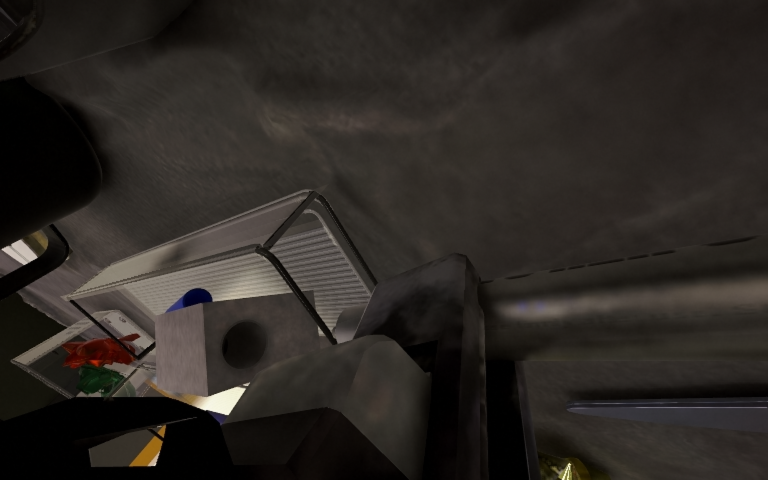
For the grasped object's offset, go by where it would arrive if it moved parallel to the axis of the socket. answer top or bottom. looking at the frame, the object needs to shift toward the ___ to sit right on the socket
bottom
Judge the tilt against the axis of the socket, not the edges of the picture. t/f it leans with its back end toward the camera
true
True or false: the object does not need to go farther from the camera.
False
